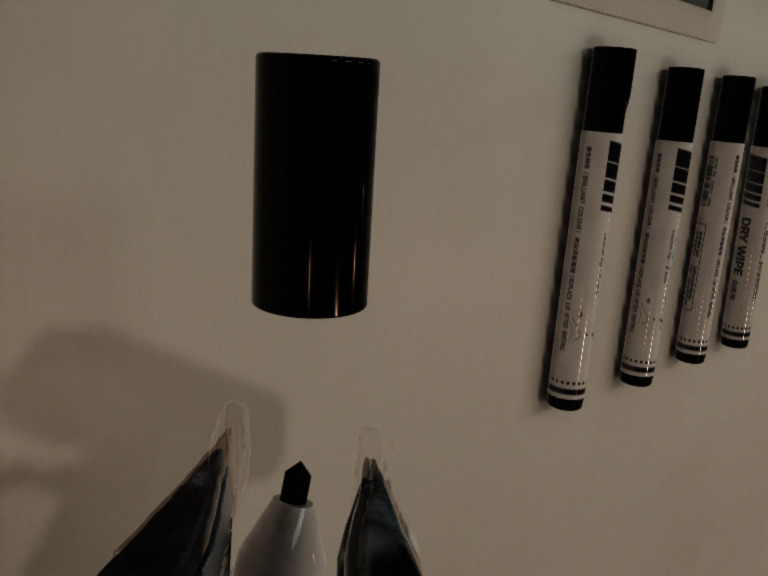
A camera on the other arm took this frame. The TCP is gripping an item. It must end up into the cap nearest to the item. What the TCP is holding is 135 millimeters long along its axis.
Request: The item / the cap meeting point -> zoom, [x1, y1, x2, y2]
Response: [60, 146, 490, 576]
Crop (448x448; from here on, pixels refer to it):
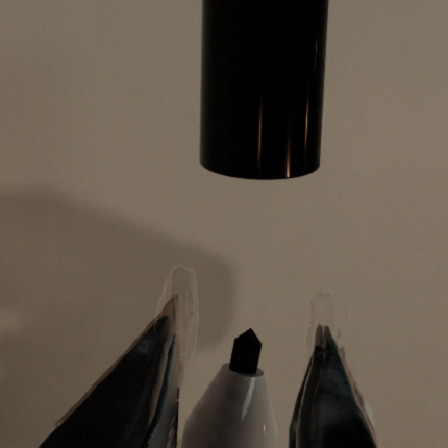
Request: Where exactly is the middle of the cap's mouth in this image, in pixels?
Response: [259, 162]
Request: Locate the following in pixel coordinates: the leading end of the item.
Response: [250, 327]
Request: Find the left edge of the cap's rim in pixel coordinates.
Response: [205, 160]
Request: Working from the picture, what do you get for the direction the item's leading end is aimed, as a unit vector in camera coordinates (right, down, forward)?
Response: [0.19, -0.98, -0.03]
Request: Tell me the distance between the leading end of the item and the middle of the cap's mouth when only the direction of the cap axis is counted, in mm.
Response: 26 mm
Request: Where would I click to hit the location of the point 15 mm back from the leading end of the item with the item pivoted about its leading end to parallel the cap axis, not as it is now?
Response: [247, 422]
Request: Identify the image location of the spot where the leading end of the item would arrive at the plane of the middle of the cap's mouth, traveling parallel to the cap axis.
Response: [257, 150]
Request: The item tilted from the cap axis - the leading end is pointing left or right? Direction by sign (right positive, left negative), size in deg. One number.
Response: 8.8
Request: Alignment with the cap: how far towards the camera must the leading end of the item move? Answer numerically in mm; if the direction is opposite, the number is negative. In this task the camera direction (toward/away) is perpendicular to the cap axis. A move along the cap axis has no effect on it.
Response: 6
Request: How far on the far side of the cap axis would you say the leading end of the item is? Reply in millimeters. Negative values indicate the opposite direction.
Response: 6
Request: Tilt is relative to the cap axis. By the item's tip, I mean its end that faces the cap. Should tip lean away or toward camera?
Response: toward
